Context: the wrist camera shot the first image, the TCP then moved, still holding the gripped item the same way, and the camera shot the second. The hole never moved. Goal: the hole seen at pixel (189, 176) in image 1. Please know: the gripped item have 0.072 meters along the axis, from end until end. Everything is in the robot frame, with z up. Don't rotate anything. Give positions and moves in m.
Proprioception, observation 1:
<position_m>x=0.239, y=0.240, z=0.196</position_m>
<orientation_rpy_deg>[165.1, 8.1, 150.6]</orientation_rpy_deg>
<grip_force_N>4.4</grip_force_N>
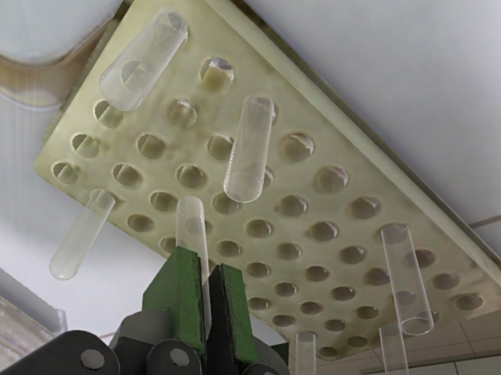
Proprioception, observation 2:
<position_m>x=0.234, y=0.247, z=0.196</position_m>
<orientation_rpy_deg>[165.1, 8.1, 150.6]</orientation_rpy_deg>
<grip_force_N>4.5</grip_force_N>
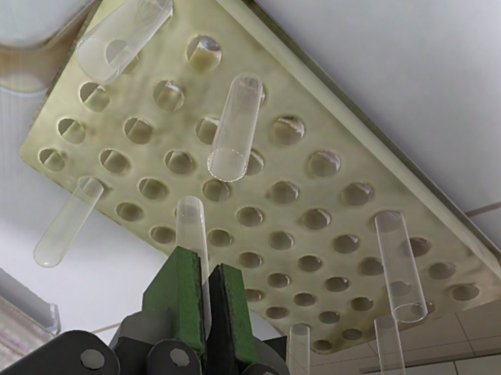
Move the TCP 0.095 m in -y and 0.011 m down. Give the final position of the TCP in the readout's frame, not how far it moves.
x=0.234, y=0.152, z=0.185
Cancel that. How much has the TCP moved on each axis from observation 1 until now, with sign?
x=-0.005, y=0.007, z=0.000
